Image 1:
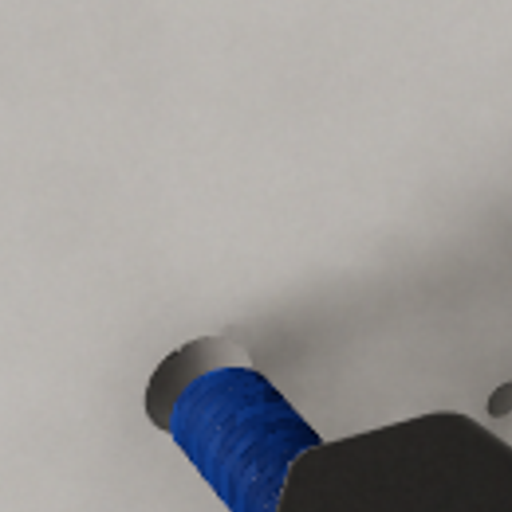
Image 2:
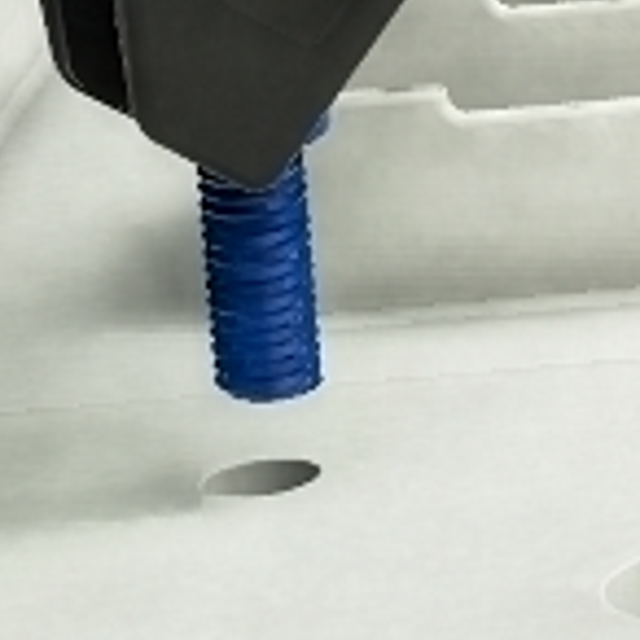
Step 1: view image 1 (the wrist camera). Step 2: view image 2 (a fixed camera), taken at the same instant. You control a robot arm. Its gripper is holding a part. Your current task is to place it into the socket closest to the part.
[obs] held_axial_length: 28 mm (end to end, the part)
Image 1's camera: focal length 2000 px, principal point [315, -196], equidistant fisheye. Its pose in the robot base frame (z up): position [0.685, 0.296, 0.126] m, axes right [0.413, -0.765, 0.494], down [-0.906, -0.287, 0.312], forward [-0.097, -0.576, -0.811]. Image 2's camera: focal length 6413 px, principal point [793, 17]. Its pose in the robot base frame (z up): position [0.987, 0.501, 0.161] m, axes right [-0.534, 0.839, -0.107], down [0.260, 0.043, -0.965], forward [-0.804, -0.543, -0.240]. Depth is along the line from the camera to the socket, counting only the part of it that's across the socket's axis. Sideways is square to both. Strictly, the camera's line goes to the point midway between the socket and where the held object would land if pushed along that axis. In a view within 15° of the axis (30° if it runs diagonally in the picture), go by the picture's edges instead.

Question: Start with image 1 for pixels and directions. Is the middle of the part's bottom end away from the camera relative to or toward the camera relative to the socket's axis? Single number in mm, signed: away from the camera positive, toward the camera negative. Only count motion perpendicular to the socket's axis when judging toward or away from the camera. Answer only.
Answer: -5.3
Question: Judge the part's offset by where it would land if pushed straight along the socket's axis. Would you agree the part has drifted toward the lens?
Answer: Yes
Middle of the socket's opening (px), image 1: [199, 386]
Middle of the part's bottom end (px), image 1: [221, 411]
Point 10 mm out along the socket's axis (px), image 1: [261, 458]
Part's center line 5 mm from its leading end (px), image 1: [250, 444]
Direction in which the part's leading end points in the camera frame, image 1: [-0.43, -0.22, 0.87]
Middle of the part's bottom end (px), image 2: [268, 382]
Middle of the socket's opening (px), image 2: [260, 476]
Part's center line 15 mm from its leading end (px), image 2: [253, 195]
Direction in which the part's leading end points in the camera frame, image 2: [0.05, 0.94, 0.34]
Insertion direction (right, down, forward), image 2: [0.11, 0.96, 0.24]
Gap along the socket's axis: 8.8 mm
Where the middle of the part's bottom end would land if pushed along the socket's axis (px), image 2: [283, 494]
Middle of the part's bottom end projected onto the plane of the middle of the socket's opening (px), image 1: [167, 347]
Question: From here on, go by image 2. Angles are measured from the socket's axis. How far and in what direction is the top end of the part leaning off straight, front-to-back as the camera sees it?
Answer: 7° toward the camera
